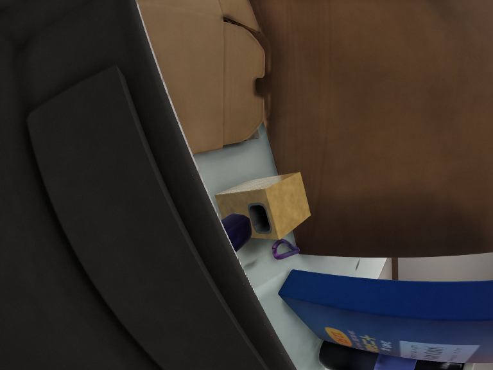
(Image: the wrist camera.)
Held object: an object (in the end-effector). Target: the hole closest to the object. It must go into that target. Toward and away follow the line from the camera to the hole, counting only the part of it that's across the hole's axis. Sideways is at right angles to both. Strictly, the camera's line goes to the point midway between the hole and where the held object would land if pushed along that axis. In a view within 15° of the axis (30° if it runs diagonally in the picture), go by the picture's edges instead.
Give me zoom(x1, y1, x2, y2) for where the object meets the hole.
zoom(210, 130, 330, 250)
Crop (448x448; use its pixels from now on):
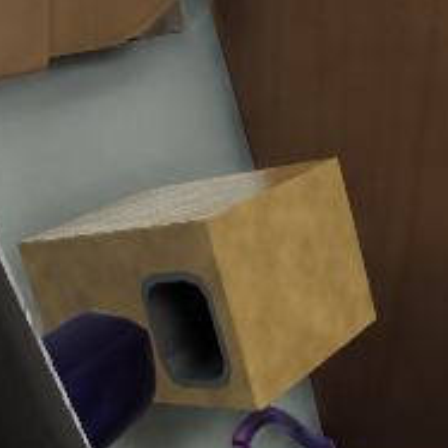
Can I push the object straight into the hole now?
No. Swing the object's back end 8 degrees up in the image and 4 degrees farther from the camera, pivoting on its leading end. Twist it 15 degrees counterclockwise, as seen from its back end. Move the object 2 mm down in the image and 11 mm farther from the camera. Then guide it straight in.
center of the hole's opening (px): [185, 331]
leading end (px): [128, 348]
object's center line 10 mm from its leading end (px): [88, 381]
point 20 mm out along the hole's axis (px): [105, 378]
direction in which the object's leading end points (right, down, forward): [0.57, -0.36, 0.74]
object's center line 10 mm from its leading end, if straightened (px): [81, 375]
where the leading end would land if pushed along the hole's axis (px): [217, 297]
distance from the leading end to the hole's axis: 12 mm
